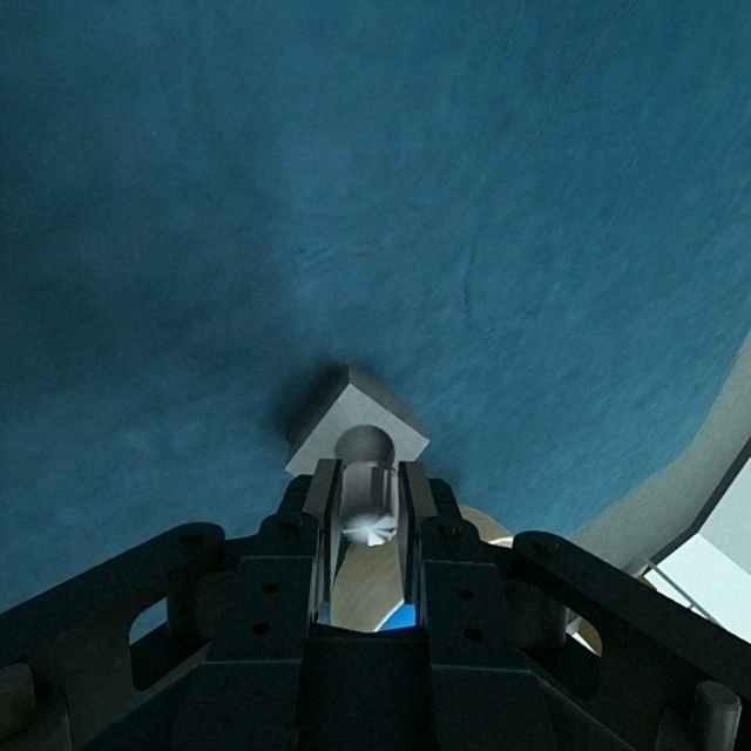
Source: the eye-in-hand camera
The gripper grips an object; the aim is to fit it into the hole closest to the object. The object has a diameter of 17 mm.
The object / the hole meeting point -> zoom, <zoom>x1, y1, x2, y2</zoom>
<zoom>240, 350, 430, 540</zoom>
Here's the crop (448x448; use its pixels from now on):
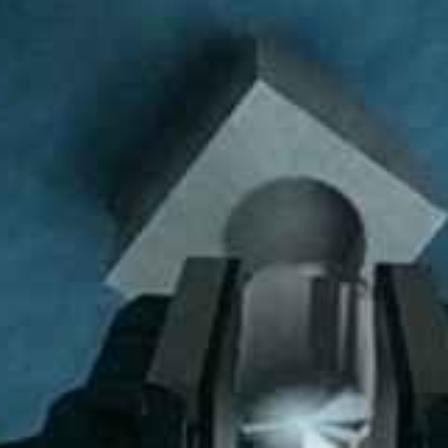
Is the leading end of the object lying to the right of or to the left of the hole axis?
right
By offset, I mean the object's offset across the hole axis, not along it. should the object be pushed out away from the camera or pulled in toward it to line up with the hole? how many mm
pushed out away from the camera, 5 mm
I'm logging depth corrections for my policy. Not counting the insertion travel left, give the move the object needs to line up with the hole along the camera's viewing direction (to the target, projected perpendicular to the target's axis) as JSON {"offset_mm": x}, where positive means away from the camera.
{"offset_mm": 5}
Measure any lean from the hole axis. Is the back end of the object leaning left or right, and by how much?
Left, 6°
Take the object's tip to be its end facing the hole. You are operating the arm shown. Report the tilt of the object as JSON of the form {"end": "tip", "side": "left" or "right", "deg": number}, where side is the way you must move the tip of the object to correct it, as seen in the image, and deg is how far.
{"end": "tip", "side": "left", "deg": 6}
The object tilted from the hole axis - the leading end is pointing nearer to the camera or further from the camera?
nearer
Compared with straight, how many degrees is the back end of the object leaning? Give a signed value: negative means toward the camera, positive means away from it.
+22°
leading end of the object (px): (308, 308)
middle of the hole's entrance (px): (294, 245)
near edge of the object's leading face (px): (299, 257)
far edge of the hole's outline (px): (301, 312)
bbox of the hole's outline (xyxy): [221, 176, 366, 312]
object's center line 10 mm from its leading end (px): (305, 369)
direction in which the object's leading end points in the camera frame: [0.02, -0.55, 0.83]
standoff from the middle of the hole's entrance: 36 mm
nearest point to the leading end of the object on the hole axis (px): (304, 343)
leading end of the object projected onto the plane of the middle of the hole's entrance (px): (297, 216)
